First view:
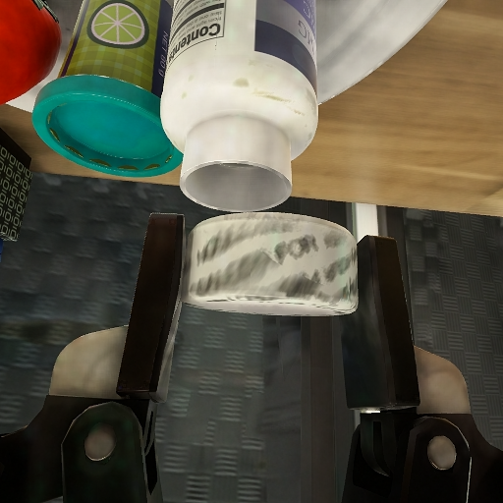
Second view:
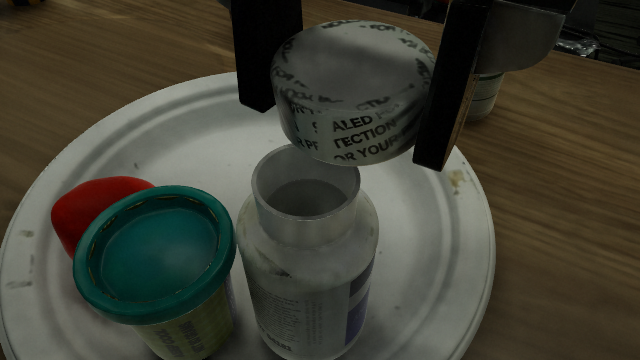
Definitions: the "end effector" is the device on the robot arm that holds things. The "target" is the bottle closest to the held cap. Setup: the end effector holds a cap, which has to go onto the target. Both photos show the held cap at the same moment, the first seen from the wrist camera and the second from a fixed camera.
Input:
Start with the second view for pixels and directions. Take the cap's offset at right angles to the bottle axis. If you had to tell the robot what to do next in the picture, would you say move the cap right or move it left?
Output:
I'd say move it left.
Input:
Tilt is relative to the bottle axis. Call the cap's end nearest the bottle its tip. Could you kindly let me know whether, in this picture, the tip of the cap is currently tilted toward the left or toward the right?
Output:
The tip is tilted toward the right.
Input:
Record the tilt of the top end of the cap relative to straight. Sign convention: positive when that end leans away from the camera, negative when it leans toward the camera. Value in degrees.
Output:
-3°
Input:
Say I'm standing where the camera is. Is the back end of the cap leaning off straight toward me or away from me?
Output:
Toward
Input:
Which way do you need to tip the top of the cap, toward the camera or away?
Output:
away
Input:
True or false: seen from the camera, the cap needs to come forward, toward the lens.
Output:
True
